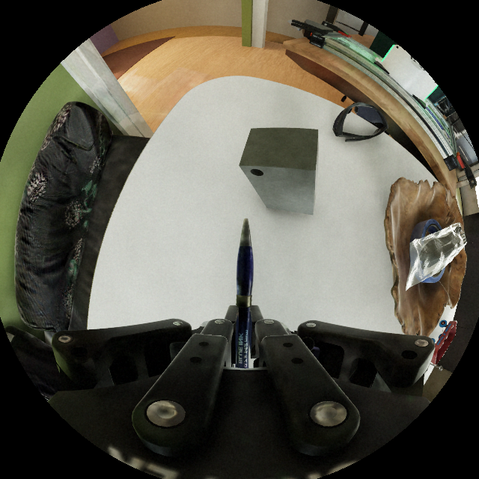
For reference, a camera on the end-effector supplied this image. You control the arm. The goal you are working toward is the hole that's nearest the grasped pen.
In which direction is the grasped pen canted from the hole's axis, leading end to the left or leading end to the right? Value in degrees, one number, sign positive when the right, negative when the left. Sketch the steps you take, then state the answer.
Leading end at (246, 218)
50 mm back along its center line: (244, 292)
If it were straight, that would be at (227, 290)
The difference has a component of 17.4 px to the right
At about 1.5 px/mm, that's 17.4 / 1.5 = 11.6 mm
Its rear end leans asin(11.6 / 50) = 13° that way, so its leading end points to the left
Answer: -13
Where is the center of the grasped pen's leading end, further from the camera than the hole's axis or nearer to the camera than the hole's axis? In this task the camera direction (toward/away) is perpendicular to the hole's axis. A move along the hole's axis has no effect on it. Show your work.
Leading end at (246, 218), hole at (256, 172)
Gap along the axis ≈ 33.0 mm
Pushed straight in, it lands at (257, 176)
Its miss has a component of 3.8 px further from the camera
Scale that way ≈ 0.64 px/mm
Offset = 3.8 / 0.64 = 5.9 mm
Answer: Further
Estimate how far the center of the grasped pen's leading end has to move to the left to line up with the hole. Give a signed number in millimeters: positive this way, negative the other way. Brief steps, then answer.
Leading end at (246, 218), hole at (256, 172)
Gap along the axis ≈ 33.0 mm
Pushed straight in, it lands at (257, 176)
Its miss has a component of 1.1 px to the right
Scale that way ≈ 1.4 px/mm
Offset = 1.1 / 1.4 = 0.8 mm
Answer: 0.8
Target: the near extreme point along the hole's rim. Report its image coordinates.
(257, 169)
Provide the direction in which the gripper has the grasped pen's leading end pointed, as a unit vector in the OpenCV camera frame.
[0.02, -0.99, 0.11]
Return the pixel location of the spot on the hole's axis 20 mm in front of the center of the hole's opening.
(250, 197)
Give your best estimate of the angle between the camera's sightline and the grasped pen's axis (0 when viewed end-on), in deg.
77°
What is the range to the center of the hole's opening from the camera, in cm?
12.5 cm
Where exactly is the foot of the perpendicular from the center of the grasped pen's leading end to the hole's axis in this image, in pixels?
(245, 216)
